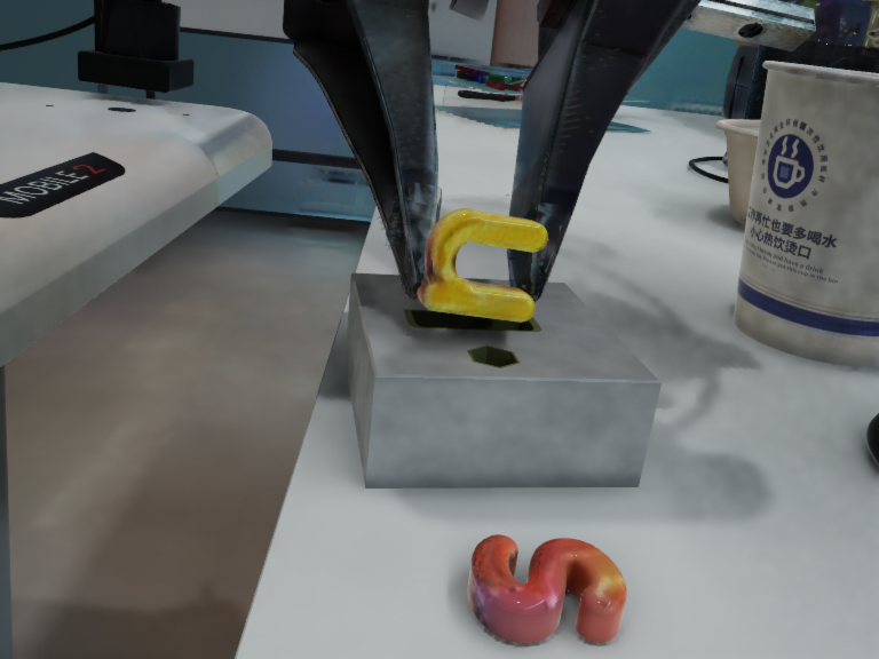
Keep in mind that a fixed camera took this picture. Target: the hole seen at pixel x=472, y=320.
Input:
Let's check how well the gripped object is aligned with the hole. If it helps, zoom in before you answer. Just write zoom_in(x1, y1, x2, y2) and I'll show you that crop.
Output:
zoom_in(360, 170, 630, 440)
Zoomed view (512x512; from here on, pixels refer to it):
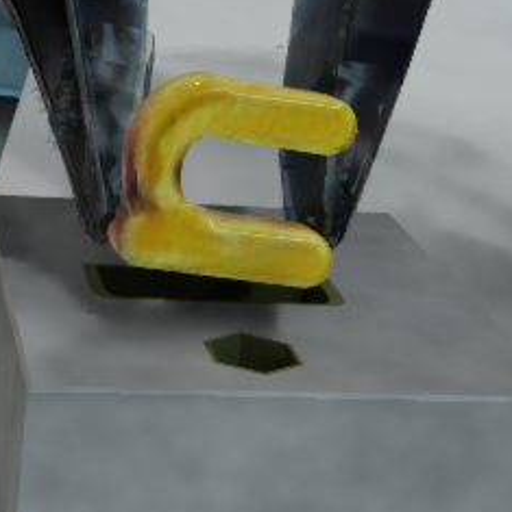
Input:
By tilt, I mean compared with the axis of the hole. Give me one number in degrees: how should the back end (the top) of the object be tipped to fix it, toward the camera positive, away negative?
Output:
+9°
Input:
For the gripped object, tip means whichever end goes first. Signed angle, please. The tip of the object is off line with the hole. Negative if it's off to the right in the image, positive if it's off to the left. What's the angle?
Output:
3°
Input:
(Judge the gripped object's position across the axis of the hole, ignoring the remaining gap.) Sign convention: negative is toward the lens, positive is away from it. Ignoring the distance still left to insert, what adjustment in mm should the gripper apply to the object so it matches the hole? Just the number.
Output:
15
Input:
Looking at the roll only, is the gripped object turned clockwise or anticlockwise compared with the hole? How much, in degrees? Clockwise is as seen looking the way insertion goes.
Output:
1° clockwise
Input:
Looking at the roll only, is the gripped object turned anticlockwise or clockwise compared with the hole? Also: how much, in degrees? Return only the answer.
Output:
1° clockwise
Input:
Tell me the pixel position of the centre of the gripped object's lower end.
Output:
[215, 273]
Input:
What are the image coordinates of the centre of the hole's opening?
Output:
[213, 284]
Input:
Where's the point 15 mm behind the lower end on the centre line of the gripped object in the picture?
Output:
[240, 139]
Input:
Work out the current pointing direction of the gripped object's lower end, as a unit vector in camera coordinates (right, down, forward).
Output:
[-0.17, 0.96, 0.22]
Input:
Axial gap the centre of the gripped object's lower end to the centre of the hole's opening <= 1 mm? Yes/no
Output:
no
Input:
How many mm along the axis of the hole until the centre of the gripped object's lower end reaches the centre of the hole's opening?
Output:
7 mm
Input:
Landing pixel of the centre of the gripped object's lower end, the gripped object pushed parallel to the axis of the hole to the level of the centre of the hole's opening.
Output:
[208, 329]
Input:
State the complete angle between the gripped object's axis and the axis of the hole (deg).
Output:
9
